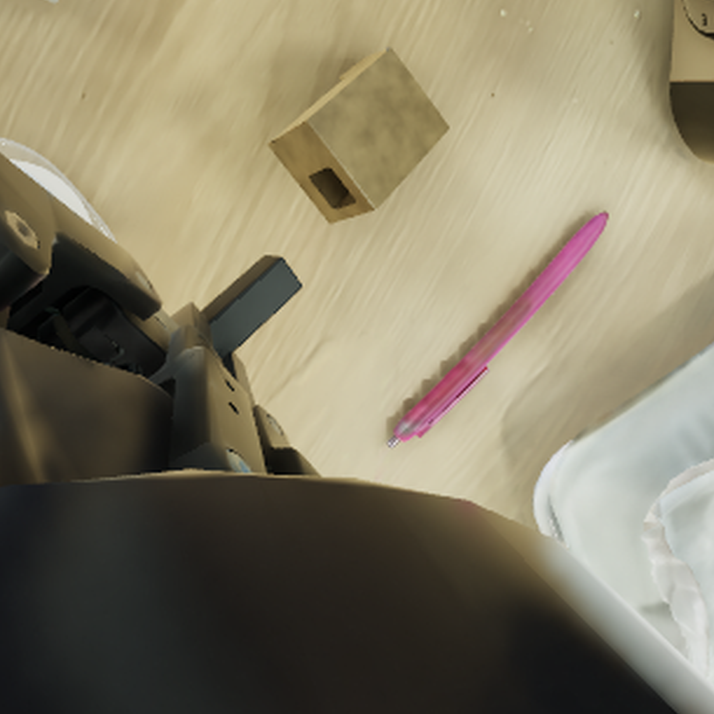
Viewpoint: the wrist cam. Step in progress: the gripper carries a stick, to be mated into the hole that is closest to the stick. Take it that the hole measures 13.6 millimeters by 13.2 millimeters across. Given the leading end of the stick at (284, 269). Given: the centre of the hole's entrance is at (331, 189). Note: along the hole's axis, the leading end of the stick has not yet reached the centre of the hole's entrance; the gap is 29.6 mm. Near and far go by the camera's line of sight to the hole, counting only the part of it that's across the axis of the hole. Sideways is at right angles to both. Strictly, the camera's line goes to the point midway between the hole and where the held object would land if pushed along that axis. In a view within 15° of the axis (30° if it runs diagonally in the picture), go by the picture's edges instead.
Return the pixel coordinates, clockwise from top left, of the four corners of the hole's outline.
(307, 176), (329, 166), (357, 202), (333, 210)

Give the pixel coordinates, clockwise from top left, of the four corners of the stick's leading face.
(264, 253), (283, 254), (305, 286), (286, 283)

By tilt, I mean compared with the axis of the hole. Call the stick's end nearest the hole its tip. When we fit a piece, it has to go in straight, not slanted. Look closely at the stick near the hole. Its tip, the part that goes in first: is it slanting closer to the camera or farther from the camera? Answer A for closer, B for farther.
A

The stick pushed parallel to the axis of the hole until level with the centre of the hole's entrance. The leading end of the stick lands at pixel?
(348, 204)

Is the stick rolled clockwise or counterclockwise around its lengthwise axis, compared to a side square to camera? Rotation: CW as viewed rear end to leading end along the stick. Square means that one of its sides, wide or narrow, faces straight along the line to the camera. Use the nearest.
clockwise

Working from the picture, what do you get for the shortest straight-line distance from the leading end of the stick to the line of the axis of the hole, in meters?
0.0068 m
